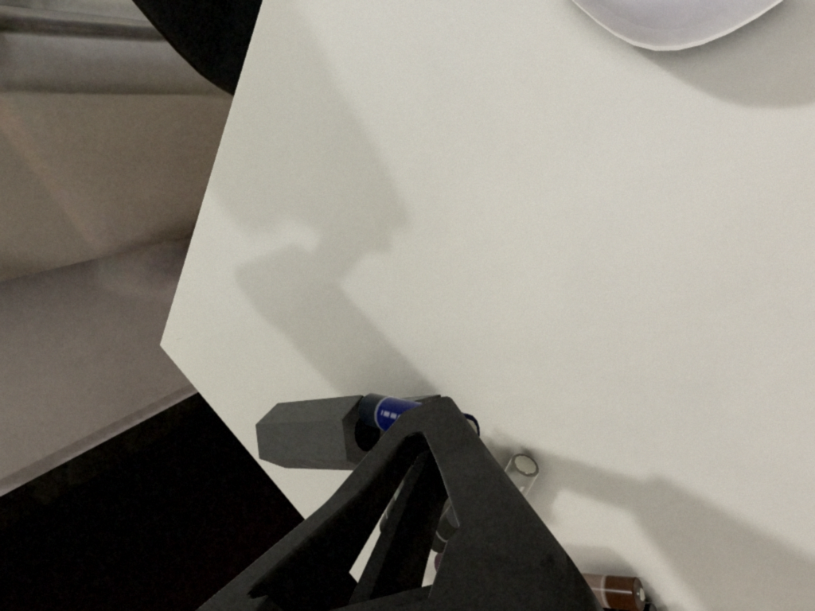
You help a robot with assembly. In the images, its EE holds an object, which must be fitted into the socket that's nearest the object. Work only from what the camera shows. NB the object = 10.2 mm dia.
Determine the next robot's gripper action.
Tilt the object's tail end 11 deg toward the top of the picture and 14 deg further from the camera, pivoting on its leading end. Move the object 7.5 mm toward the bottom of the picture and 1.7 mm further from the camera. Then guide it straight in.
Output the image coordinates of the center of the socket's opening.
[367, 432]
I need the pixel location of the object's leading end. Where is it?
[370, 408]
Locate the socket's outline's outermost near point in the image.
[354, 433]
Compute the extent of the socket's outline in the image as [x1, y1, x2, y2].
[354, 413, 380, 451]
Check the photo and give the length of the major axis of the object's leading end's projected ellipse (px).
33
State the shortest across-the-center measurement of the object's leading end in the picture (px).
27
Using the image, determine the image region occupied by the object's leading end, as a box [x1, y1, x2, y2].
[356, 392, 383, 424]
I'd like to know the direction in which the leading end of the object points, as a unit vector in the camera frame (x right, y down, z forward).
[-0.59, 0.02, 0.81]
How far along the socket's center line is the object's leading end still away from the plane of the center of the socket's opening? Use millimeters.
3.2 mm
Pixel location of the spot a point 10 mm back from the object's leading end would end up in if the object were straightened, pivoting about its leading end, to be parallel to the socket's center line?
[393, 406]
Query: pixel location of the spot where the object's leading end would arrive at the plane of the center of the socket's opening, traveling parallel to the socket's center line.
[363, 408]
